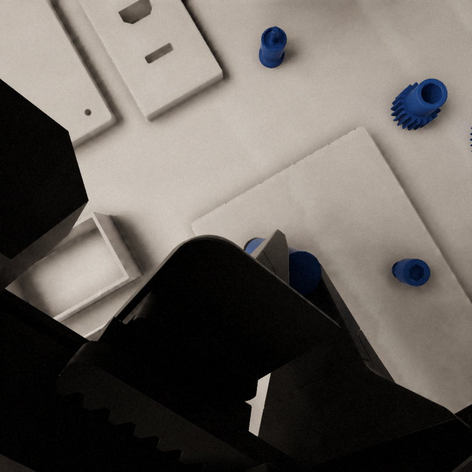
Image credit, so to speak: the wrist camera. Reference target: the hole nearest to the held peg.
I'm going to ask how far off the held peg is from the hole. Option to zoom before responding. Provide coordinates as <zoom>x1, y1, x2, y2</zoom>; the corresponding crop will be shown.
<zoom>210, 210, 320, 320</zoom>
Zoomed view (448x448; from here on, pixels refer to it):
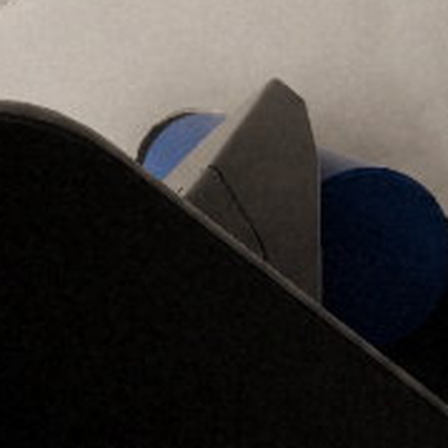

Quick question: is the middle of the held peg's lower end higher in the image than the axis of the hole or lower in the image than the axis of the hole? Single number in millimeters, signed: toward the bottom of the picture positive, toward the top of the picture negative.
0

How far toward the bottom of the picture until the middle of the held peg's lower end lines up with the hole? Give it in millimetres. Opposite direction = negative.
0

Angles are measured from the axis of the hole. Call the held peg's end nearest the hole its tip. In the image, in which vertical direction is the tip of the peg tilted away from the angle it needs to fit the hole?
Up

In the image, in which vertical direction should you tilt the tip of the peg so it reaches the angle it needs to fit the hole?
Down

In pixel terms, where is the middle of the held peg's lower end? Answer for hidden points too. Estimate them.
(204, 177)

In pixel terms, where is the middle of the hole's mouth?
(200, 174)

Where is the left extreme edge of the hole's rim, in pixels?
(133, 174)

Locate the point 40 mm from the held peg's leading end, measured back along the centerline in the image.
(327, 240)

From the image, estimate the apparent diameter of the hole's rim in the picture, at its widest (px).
133 px

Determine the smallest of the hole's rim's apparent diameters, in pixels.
131 px

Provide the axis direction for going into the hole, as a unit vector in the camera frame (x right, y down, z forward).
[0.02, 0.04, 1.00]

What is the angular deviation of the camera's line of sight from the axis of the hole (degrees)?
3.0°

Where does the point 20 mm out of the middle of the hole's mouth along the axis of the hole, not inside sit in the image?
(209, 177)

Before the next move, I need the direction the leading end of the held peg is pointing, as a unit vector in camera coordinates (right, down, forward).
[-0.21, -0.09, 0.97]

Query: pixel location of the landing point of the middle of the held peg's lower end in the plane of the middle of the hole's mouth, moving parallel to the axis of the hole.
(201, 176)
